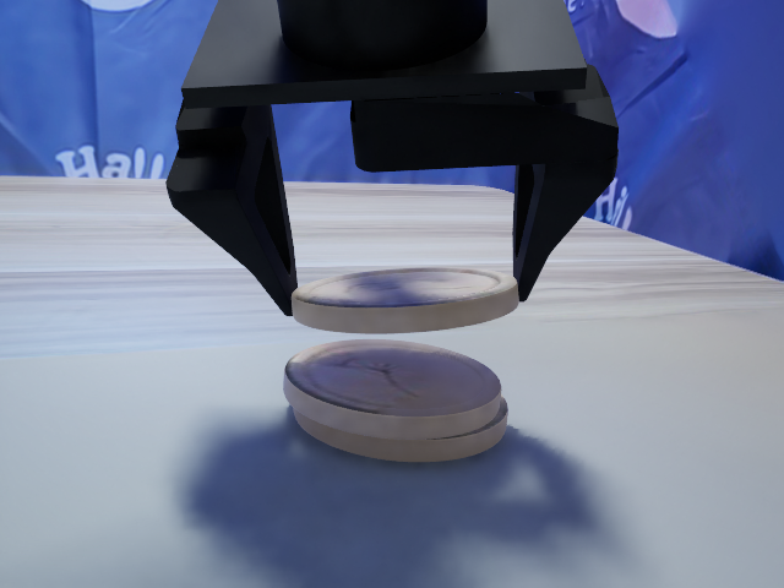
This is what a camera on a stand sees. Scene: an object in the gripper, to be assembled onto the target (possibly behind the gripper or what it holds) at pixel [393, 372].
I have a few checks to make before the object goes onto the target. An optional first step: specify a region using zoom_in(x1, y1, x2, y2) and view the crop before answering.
zoom_in(240, 140, 670, 570)
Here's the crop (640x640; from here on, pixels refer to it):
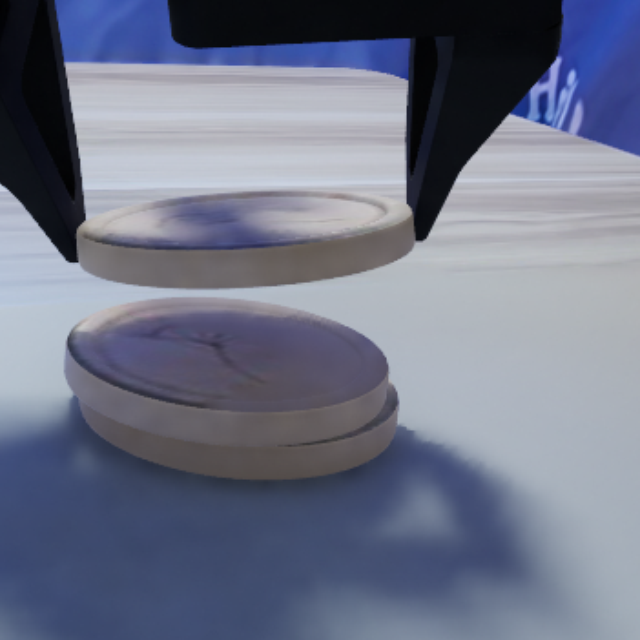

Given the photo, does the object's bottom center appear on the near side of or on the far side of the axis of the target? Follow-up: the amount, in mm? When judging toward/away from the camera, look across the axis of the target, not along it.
Near side, 4.5 mm

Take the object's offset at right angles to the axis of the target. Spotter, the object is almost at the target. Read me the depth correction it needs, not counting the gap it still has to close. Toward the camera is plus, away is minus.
-4.5 mm

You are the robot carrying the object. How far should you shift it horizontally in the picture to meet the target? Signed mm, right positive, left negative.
-2.4 mm

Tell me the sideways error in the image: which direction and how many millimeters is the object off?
Right, 2.4 mm

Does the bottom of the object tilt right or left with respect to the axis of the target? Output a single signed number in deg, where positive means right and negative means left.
+8

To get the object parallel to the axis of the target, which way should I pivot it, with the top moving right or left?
Right

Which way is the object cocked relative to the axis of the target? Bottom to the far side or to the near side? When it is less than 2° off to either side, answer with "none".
Near side
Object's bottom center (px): [246, 252]
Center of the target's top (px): [227, 346]
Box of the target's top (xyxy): [67, 295, 389, 410]
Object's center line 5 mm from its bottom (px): [245, 231]
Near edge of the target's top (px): [221, 409]
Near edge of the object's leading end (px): [241, 289]
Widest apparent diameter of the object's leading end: 337 px
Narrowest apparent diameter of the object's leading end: 65 px
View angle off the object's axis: 79°
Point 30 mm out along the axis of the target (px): [238, 228]
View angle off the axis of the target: 70°

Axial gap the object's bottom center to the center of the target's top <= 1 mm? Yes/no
No
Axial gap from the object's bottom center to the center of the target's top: 25.4 mm
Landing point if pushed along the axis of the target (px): [237, 353]
